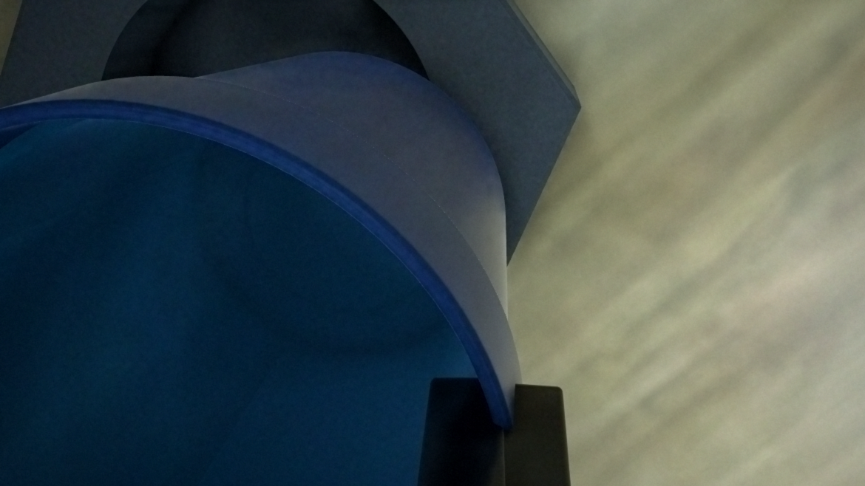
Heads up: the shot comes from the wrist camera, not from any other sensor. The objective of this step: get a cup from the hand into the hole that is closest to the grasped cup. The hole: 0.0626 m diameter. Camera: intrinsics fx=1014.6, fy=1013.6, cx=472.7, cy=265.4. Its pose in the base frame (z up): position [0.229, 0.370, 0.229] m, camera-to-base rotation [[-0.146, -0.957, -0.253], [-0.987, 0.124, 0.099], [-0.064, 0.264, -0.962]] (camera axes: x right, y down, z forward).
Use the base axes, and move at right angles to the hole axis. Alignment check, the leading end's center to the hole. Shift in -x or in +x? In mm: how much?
13.2 mm +x
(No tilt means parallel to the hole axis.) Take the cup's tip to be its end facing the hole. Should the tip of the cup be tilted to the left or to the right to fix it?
The tip should be tilted to the left.
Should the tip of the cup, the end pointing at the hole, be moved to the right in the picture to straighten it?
No
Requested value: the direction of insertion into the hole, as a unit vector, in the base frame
[0.00, 0.00, -1.00]
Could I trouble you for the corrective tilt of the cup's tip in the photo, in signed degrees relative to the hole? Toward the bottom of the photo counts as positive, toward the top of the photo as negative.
+7°
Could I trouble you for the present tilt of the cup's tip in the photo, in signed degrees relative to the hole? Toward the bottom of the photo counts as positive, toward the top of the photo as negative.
-7°
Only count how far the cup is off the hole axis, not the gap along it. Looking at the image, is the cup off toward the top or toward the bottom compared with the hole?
It's off toward the bottom of the image.
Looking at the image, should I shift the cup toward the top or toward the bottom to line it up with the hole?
Shift it toward the top of the image.
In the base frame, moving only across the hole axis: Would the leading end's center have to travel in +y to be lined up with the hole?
yes
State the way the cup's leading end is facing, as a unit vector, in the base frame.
[0.10, -0.09, -0.99]
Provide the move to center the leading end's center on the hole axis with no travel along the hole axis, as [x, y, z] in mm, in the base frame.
[13.2, 13.7, 0.0]
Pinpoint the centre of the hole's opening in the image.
[267, 140]
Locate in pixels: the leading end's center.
[348, 210]
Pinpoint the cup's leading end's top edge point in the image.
[338, 49]
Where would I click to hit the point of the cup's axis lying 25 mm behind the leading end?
[308, 262]
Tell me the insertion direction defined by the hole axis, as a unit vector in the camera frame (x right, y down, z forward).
[0.06, -0.26, 0.96]
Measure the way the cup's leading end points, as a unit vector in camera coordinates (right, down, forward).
[0.13, -0.37, 0.92]
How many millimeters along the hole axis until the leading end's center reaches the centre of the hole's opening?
6.3 mm
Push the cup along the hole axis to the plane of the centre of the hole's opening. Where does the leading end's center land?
[355, 202]
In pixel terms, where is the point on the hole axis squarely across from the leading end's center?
[257, 145]
